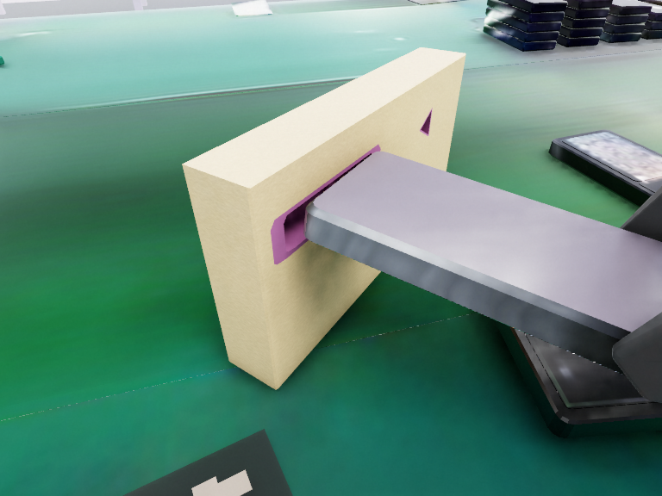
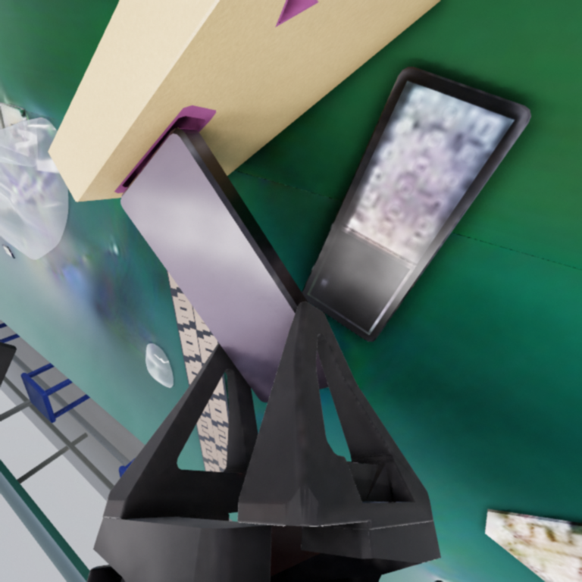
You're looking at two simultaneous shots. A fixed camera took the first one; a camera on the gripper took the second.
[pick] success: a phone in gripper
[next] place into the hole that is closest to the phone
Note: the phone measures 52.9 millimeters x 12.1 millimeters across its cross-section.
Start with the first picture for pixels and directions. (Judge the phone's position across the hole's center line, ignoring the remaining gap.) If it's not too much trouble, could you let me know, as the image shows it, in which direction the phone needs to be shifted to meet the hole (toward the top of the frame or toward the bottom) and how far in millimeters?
Toward the bottom of the frame, 4.3 mm

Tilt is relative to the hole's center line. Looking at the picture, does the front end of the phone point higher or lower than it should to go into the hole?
higher

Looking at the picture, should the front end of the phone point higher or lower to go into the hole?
lower

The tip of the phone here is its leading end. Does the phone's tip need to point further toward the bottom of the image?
Yes

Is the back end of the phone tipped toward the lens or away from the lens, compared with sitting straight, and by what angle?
Away from the lens, 7°

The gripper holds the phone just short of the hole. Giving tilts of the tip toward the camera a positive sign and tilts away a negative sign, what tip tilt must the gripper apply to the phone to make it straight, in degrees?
-7°

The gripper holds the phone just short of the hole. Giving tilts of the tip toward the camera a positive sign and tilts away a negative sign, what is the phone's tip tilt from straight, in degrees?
+7°

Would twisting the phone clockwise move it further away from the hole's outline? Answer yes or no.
Yes

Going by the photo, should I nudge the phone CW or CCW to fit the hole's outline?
Nudge it 4° CCW.

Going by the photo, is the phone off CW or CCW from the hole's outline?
It's off 4° CW.

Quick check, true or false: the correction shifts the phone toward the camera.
False

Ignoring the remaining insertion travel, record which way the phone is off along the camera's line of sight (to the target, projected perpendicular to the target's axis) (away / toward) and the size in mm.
Toward, 4.2 mm

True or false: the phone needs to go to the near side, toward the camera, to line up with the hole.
False
